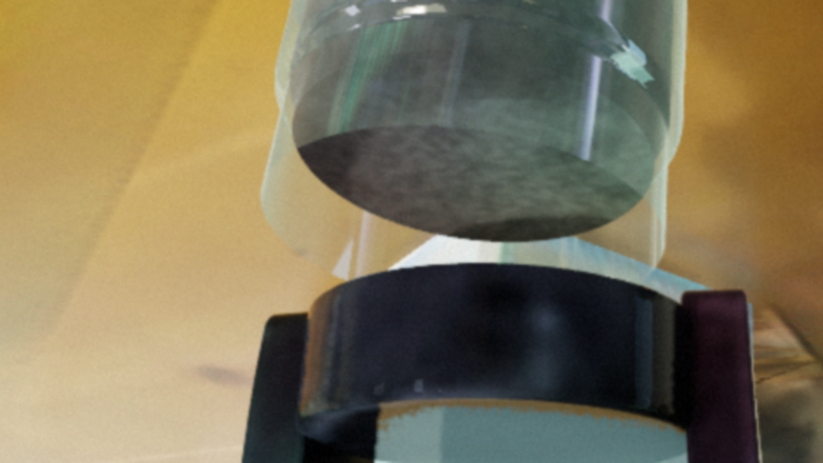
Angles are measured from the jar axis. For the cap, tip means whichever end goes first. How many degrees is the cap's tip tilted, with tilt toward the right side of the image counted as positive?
-4°
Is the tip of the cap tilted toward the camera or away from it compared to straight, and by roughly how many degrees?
Toward the camera, 4°
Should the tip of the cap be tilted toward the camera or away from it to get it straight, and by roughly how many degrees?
Away from the camera, 4°
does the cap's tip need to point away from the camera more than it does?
yes
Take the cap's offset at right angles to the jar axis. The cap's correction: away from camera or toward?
Toward the camera.
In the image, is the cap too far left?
No
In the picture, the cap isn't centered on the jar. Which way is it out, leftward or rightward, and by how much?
Rightward, 5.5 mm
